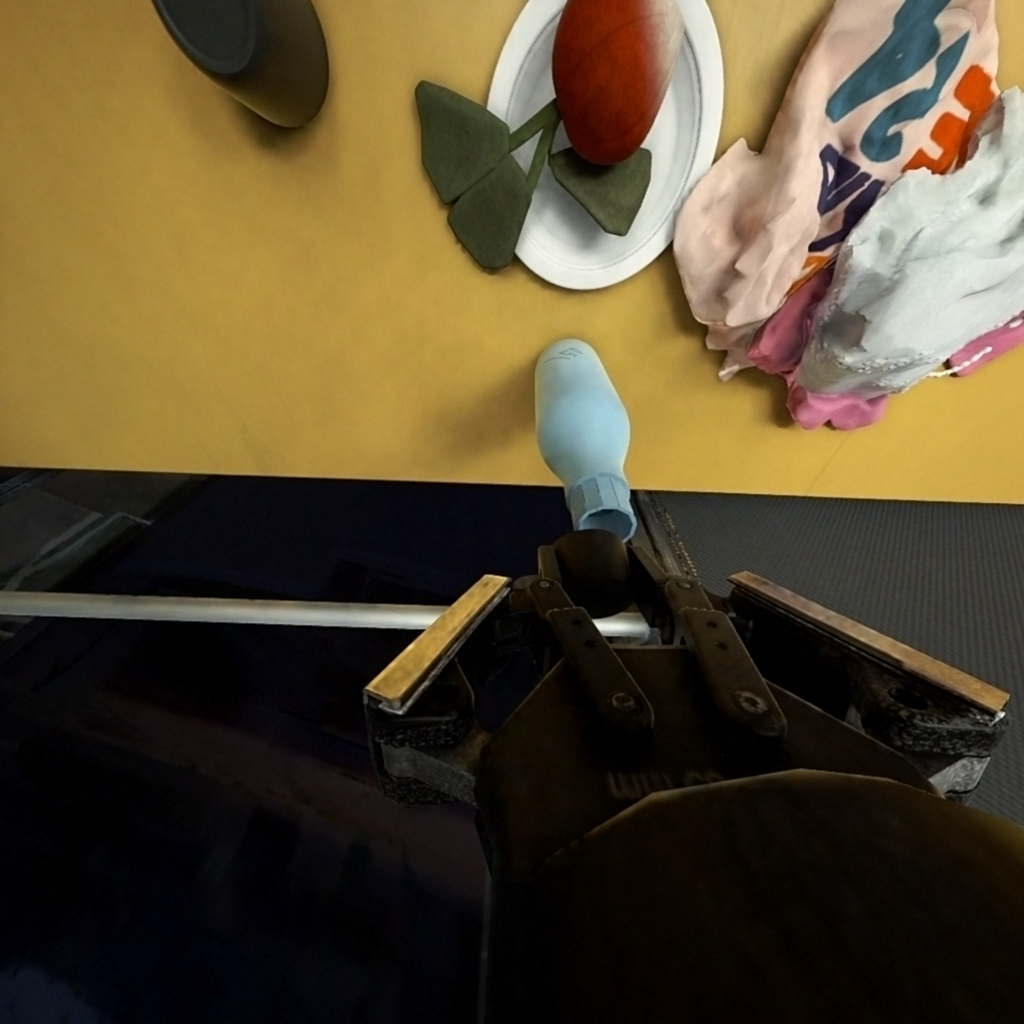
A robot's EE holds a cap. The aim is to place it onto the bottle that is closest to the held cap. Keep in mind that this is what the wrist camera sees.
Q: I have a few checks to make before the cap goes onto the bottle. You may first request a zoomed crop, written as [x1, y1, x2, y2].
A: [490, 470, 650, 630]
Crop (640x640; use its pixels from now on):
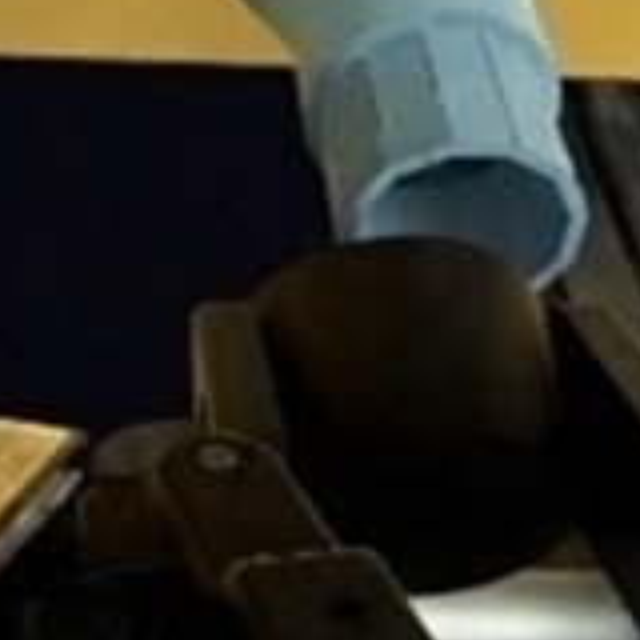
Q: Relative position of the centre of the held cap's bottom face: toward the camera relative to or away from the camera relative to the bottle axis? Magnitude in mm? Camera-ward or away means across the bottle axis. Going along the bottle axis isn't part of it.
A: away, 1.3 mm
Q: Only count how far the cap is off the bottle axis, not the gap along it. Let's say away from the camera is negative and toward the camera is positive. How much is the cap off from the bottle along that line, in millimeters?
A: -1.3 mm
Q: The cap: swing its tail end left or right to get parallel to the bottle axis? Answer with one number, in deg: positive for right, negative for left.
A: +1
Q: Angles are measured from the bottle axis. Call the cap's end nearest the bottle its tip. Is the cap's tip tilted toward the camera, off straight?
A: Yes.
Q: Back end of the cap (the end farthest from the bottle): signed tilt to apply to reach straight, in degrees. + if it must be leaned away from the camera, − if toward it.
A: -4°
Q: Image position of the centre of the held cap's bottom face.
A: (387, 333)
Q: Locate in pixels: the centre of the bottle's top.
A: (461, 236)
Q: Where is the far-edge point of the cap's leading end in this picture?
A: (409, 416)
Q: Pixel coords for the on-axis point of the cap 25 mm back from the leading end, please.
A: (417, 507)
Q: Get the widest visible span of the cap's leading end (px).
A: 303 px
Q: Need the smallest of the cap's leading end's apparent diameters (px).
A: 182 px
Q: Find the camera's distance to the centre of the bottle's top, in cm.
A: 18.5 cm
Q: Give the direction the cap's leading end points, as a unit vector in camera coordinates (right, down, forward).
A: [0.02, -0.70, 0.71]
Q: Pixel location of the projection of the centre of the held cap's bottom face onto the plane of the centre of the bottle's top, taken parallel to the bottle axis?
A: (373, 261)
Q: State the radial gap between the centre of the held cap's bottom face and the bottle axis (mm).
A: 11.9 mm
